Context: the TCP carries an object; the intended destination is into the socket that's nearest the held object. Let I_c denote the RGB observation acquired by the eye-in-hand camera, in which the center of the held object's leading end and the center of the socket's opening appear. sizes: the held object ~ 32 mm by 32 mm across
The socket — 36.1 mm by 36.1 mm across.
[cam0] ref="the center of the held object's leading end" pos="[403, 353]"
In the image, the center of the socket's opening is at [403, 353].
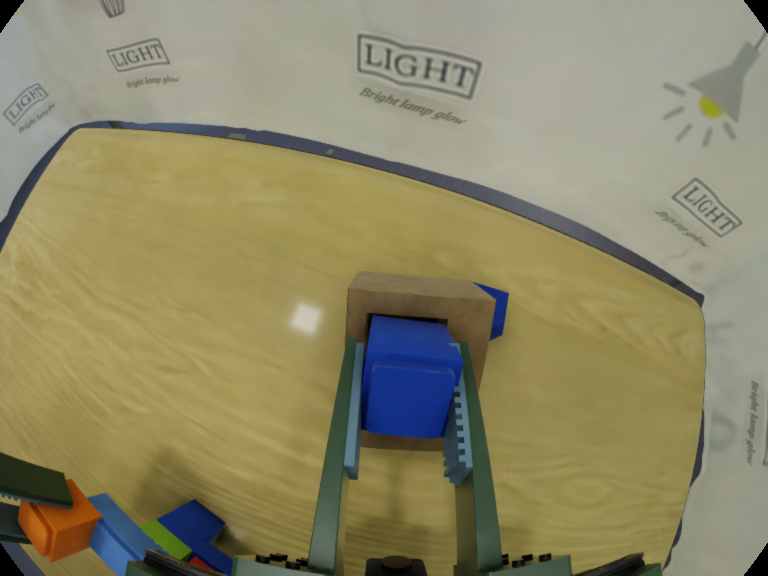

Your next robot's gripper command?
Turn the object 3° anticlockwise, as seen from its rear end. Then guide it straight in.

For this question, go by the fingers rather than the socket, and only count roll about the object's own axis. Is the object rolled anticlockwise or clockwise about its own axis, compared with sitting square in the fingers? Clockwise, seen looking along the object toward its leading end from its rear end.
Clockwise
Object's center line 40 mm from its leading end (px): [408, 400]
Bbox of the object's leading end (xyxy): [364, 314, 444, 387]
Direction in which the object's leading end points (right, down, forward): [0.01, -0.20, 0.98]
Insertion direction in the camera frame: [0.02, -0.20, 0.98]
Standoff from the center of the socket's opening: 1 mm
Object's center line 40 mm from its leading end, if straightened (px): [408, 400]
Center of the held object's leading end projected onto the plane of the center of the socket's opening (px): [403, 352]
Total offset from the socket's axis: 1 mm
